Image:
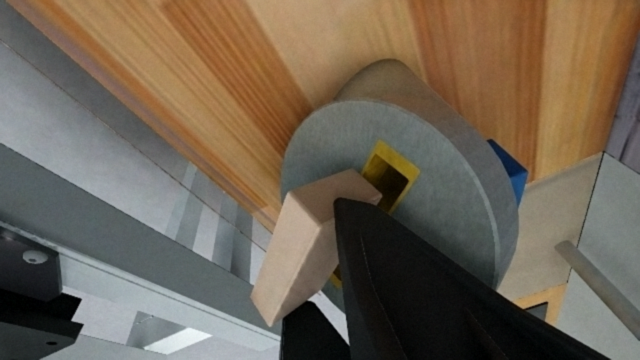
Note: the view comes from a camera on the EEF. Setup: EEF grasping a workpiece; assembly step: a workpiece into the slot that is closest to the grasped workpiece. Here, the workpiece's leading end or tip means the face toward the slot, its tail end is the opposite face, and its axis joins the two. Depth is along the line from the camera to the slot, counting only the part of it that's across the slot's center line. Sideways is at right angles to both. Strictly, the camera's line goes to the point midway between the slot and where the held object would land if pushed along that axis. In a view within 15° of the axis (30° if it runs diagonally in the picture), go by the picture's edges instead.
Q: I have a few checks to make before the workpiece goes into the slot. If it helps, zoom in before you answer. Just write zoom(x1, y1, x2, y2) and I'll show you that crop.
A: zoom(250, 100, 510, 360)
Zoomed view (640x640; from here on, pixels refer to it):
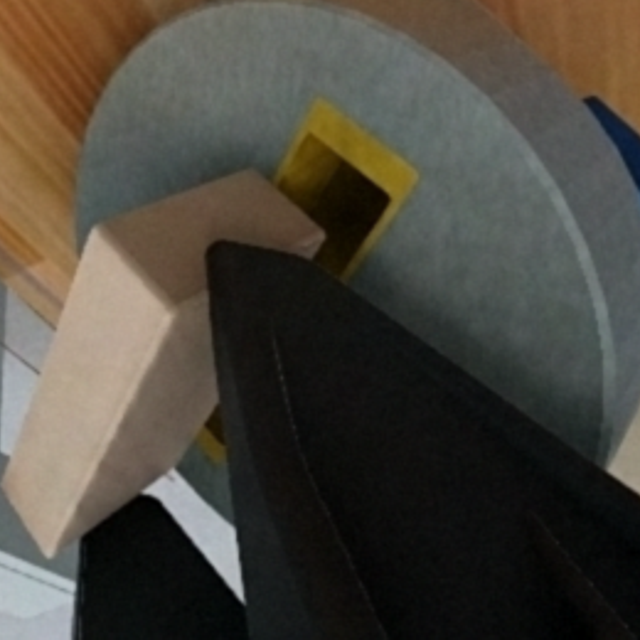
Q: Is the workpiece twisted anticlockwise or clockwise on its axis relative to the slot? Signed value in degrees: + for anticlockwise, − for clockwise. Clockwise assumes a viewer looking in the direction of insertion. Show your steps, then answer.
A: Across its leading end, its midline runs from (182, 305) to (242, 370)
Matched to the slot, that would run from (181, 305) to (242, 370)
So it's rolled about 1° clockwise
Answer: -1
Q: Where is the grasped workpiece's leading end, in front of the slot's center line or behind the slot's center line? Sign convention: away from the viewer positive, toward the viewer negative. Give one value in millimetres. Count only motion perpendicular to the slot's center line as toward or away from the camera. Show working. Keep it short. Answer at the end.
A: Leading end at (211, 336), slot at (259, 311)
Gap along the axis ≈ 6.6 mm
Pushed straight in, it lands at (238, 321)
Its miss has a component of 23.4 px away from the viewer
Scale that way ≈ 4.33 px/mm
Offset = 23.4 / 4.33 = 5.4 mm
Answer: 5.4
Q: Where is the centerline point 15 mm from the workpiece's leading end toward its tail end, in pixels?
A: (140, 378)
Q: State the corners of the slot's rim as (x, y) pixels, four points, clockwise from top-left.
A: (307, 129), (394, 199), (223, 448), (169, 385)
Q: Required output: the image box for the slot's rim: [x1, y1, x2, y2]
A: [169, 129, 394, 448]
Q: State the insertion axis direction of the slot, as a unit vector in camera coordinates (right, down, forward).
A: [0.70, -0.25, 0.67]
